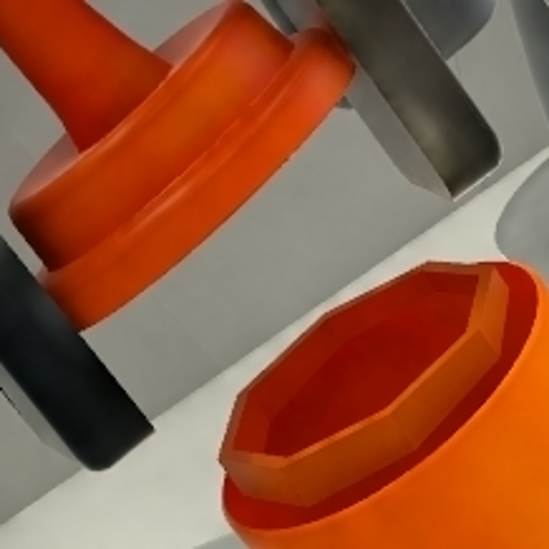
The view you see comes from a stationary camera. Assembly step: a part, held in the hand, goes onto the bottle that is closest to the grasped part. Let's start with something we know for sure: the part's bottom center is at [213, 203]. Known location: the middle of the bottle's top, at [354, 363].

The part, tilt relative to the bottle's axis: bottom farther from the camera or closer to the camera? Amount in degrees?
closer, 11°
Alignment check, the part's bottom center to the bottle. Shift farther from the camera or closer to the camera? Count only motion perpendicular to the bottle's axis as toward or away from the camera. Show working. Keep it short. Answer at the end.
Bottom at [213, 203], bottle at [354, 363]
Gap along the axis ≈ 18.5 mm
Pushed straight on, it lands at [327, 366]
Its miss has a component of 13.0 px farther from the camera
Scale that way ≈ 4.0 px/mm
Offset = 13.0 / 4.0 = 3.2 mm
Final answer: closer
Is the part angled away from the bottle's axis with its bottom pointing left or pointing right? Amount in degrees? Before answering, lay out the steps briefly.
Bottom at [213, 203]
20 mm back along its center line: [62, 30]
If it were straight, that would be at [86, 22]
The difference has a component of 24.2 px left
At about 11.6 px/mm, that's 24.2 / 11.6 = 2.1 mm
Its top leans asin(2.1 / 20) = 6° that way, so its bottom points right
Final answer: right, 6°
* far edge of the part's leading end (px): [202, 180]
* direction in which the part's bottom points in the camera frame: [0.65, 0.74, 0.19]
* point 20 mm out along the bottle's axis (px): [229, 186]
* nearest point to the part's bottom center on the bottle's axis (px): [239, 200]
